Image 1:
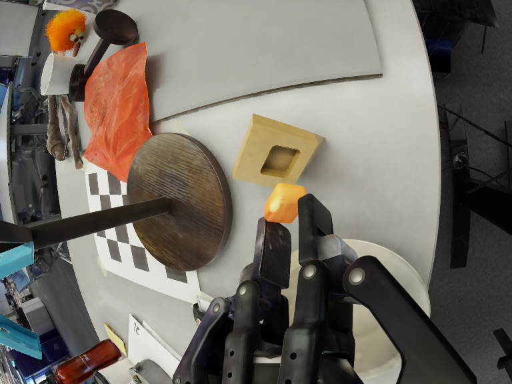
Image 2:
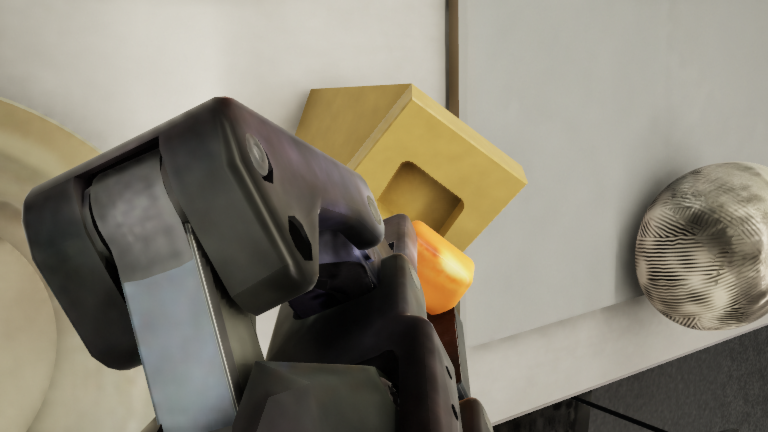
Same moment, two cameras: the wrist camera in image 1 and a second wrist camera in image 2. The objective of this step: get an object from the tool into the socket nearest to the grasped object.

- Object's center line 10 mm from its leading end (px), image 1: [285, 209]
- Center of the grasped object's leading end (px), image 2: [431, 258]
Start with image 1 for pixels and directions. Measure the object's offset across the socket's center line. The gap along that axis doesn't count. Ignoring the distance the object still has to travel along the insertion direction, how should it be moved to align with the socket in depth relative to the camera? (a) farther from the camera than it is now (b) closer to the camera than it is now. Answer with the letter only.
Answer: a
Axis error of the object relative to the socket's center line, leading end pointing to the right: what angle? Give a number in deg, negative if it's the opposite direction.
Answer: 1
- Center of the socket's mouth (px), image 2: [420, 205]
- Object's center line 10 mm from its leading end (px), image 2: [429, 277]
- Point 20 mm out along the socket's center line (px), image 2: [421, 236]
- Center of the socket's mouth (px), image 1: [280, 162]
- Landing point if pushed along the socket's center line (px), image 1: [279, 159]
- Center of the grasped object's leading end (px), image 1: [283, 194]
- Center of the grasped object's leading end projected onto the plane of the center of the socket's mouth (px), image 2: [427, 205]
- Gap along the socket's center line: 33 mm
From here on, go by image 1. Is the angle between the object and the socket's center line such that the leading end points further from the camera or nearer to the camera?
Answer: Nearer
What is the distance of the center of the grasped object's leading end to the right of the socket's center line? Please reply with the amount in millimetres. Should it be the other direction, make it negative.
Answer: 0
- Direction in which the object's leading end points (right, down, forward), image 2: [0.11, -0.43, 0.90]
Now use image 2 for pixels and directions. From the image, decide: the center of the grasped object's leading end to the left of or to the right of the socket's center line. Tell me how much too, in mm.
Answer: Right, 2 mm
